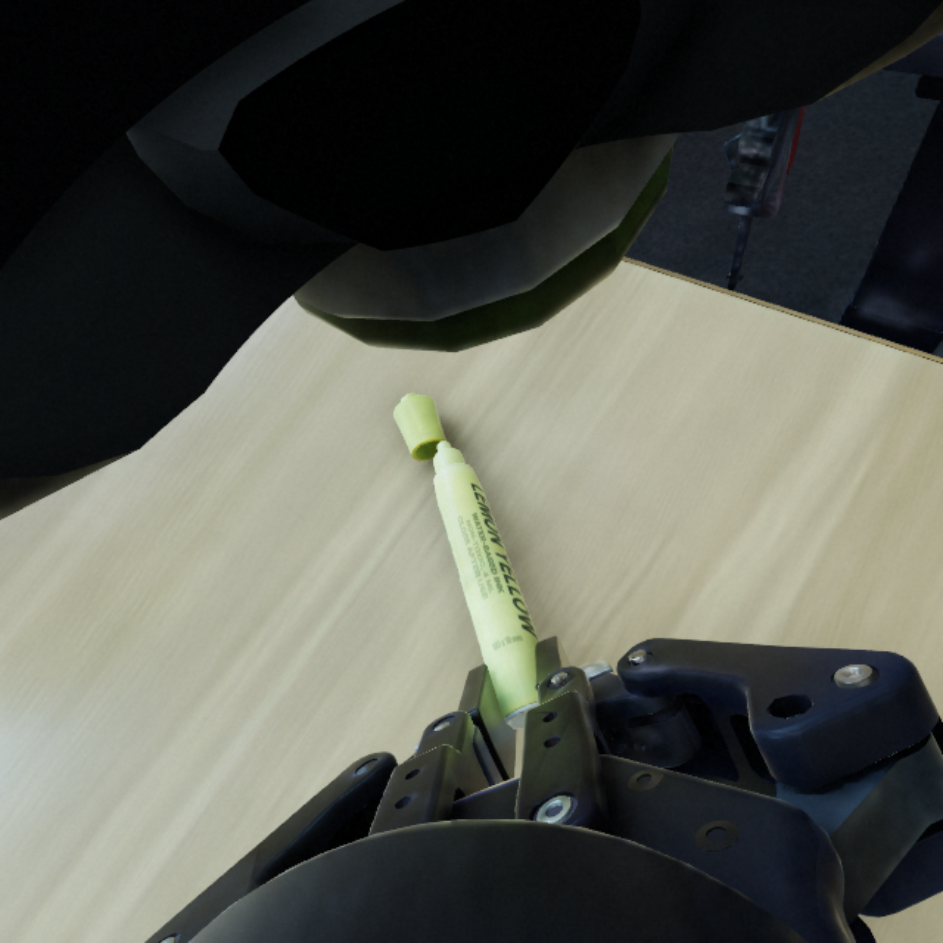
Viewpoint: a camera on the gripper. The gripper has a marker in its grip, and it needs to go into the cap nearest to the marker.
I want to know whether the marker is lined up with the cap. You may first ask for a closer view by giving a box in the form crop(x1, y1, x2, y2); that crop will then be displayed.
crop(360, 400, 510, 550)
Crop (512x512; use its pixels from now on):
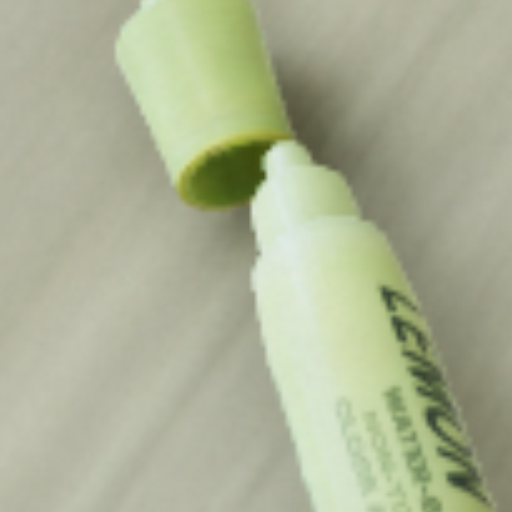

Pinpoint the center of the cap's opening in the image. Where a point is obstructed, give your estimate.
[238, 173]

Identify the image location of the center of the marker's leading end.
[281, 144]

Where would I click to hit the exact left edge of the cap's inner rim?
[189, 192]

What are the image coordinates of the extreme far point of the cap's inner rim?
[248, 197]

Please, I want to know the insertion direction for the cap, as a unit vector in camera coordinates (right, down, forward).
[-0.34, -0.82, 0.46]

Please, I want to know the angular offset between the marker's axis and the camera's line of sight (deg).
48°

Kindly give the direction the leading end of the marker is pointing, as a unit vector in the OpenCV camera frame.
[-0.27, -0.74, 0.62]

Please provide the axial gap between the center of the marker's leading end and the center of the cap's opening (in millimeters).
1.4 mm

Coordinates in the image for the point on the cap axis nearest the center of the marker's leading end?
[242, 182]

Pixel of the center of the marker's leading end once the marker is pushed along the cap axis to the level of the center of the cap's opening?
[277, 135]

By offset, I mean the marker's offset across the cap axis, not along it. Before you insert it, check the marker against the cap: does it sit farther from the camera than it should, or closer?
Closer

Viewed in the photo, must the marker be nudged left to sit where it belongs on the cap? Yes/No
Yes

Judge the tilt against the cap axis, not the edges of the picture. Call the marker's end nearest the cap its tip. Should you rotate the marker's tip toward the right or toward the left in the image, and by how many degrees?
Toward the left, 2°

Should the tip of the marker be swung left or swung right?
It should be swung left.

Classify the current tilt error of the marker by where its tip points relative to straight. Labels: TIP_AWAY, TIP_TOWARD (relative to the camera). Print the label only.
TIP_AWAY
